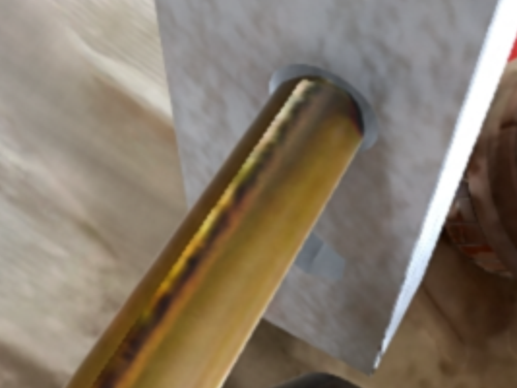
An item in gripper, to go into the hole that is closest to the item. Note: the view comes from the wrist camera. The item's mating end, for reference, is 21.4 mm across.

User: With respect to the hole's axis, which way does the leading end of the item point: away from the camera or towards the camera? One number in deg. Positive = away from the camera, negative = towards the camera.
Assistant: 0
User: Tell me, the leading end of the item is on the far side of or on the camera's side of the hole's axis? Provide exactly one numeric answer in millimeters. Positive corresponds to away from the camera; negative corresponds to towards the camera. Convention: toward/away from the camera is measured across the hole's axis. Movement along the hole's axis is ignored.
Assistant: -5
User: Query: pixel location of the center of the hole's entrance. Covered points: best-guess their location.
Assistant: [322, 110]
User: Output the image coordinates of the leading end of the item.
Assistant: [325, 105]
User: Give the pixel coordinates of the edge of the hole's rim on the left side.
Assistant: [271, 76]
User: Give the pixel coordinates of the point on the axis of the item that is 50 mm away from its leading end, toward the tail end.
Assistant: [195, 298]
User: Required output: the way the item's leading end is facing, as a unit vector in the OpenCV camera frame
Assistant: [0.53, -0.72, 0.44]
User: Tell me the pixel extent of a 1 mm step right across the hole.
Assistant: 4.7
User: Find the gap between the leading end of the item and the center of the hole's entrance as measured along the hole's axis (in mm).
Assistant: 2 mm
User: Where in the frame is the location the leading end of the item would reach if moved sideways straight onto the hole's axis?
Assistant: [317, 117]
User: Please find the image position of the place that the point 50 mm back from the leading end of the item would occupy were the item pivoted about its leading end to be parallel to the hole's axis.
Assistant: [195, 297]
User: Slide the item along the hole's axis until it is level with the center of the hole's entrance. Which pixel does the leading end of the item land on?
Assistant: [330, 98]
